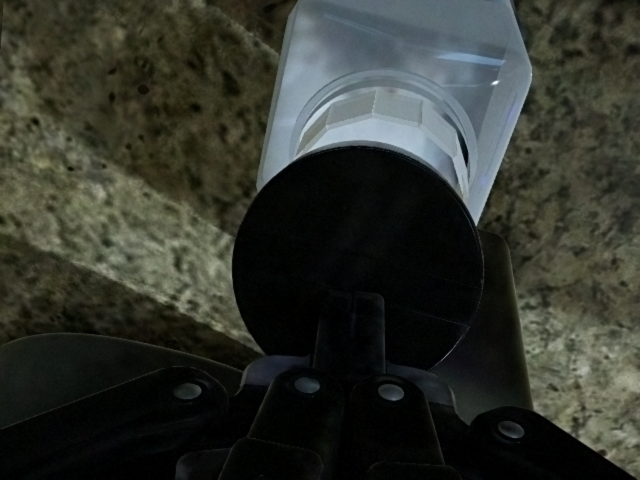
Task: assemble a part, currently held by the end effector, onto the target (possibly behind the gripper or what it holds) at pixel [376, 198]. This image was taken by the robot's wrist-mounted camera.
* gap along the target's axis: 26 mm
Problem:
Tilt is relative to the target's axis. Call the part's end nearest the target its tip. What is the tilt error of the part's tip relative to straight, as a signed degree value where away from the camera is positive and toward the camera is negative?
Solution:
+20°
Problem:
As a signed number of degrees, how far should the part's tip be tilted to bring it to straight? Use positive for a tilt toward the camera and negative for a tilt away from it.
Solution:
+20°
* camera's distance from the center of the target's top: 20.6 cm
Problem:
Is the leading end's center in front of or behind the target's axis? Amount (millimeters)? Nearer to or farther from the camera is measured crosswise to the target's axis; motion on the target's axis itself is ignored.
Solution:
2 mm behind
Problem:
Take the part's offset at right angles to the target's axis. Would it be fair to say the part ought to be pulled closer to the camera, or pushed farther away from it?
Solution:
pulled
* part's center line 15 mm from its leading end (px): (356, 268)
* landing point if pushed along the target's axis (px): (367, 203)
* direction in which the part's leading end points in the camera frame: [0.08, -0.19, 0.98]
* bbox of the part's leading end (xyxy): [246, 140, 473, 362]
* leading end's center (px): (358, 254)
